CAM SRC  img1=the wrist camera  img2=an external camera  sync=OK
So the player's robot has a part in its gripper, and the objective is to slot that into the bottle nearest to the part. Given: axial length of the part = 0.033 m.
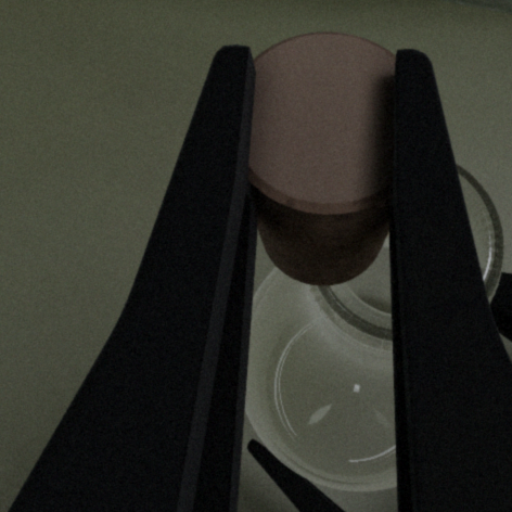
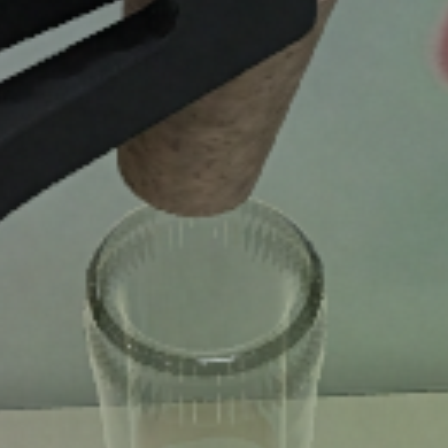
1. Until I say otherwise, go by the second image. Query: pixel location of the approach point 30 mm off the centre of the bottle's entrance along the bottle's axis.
(197, 75)
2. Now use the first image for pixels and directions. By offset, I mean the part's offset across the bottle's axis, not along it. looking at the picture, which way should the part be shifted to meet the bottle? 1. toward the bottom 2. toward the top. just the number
1
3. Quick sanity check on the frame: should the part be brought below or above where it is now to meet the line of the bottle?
Below
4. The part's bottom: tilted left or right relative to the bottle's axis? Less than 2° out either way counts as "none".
none
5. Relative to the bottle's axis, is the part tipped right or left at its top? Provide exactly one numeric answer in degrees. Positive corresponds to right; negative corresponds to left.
1
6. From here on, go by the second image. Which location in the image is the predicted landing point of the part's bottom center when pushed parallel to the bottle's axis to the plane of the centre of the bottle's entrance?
(187, 199)
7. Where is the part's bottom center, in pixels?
(185, 170)
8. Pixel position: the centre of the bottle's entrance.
(204, 272)
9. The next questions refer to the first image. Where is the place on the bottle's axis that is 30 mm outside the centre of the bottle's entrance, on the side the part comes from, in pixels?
(422, 195)
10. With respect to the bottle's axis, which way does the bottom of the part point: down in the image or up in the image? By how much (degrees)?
Down, 11°
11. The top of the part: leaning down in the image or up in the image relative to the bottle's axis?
Up
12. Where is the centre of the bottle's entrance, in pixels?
(407, 241)
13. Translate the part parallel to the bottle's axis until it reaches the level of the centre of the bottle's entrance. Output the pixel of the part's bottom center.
(323, 236)
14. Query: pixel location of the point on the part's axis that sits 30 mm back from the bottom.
(327, 129)
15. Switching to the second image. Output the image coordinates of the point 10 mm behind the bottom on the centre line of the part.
(200, 108)
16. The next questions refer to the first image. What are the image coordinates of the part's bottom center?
(322, 229)
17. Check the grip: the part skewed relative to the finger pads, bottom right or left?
Left
